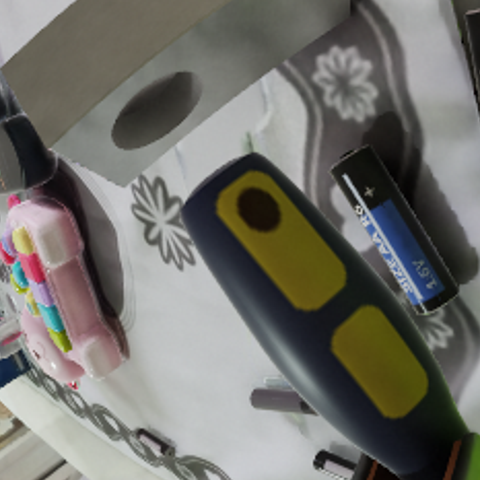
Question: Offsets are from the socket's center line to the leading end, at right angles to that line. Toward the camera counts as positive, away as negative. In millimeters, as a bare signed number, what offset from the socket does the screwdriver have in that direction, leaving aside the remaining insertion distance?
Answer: 6.8
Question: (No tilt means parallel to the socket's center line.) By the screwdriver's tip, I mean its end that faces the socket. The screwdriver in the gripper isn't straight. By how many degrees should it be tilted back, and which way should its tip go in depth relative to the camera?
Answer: 13°, tip away from the camera
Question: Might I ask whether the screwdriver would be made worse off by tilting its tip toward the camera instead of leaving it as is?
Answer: Yes
